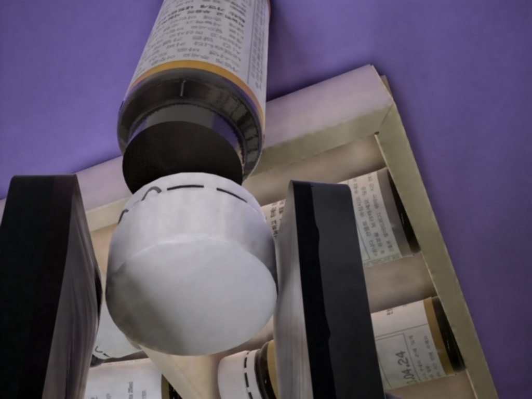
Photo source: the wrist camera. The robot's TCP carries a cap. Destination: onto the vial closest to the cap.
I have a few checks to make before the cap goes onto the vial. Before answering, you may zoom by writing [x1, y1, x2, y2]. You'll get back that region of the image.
[20, 40, 340, 360]
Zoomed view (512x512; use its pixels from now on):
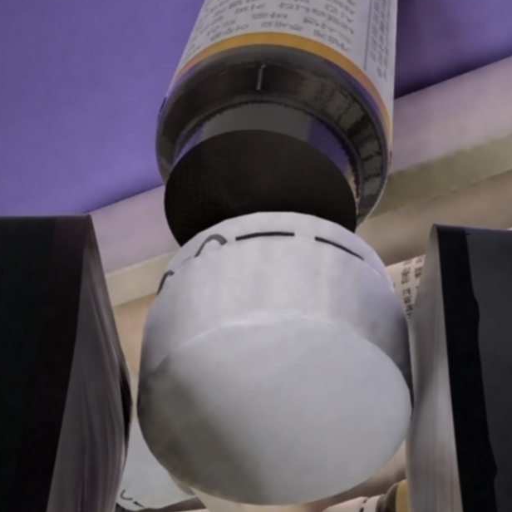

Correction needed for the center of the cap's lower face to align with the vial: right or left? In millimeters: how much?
left, 3.1 mm

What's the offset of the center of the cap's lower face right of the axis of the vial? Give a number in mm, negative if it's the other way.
3.1

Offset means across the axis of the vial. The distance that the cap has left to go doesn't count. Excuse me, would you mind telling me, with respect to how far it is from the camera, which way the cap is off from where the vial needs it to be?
Too far from the camera

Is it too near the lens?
No

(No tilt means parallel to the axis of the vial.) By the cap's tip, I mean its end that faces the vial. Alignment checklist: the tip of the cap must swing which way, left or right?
right

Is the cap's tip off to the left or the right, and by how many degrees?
The left, 6°

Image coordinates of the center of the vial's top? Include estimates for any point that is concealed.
x=260, y=213

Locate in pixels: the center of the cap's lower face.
x=277, y=306

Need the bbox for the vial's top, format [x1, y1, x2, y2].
[164, 130, 355, 287]

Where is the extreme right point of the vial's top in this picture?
x=355, y=232

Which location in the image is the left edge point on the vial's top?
x=163, y=194

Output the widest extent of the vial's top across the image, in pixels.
195 px

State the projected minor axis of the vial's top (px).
156 px

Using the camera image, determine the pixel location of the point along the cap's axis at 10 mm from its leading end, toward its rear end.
x=277, y=388

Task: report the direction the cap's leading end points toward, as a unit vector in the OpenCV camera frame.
[-0.09, -0.61, 0.79]

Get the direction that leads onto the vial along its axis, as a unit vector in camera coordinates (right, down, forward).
[0.02, -0.60, 0.80]

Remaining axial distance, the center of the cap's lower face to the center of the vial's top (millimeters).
10.8 mm

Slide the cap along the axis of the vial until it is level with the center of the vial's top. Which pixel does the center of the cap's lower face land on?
x=289, y=234

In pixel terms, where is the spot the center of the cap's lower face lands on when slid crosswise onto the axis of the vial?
x=245, y=284
